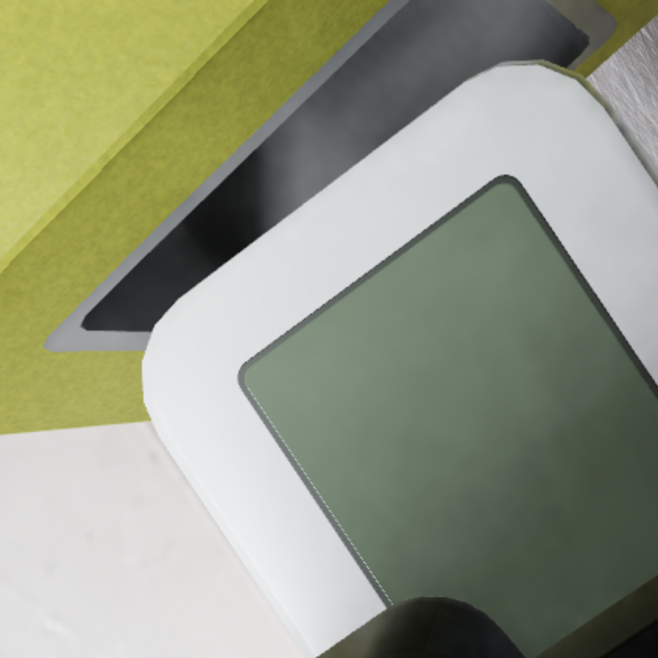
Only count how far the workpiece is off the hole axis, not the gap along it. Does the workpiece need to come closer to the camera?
Yes.

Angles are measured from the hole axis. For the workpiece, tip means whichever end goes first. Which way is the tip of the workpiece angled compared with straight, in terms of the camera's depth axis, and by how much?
Toward the camera, 4°

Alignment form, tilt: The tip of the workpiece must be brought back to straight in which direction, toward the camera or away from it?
The tip must be brought back 4° away from the camera.

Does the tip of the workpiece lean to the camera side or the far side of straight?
It leans to the camera side, by 4°.

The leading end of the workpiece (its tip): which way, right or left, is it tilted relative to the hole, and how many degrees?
Right, 2°

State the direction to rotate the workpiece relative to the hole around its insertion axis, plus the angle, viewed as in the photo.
counterclockwise, 7°

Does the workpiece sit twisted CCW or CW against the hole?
It sits twisted 7° CW.
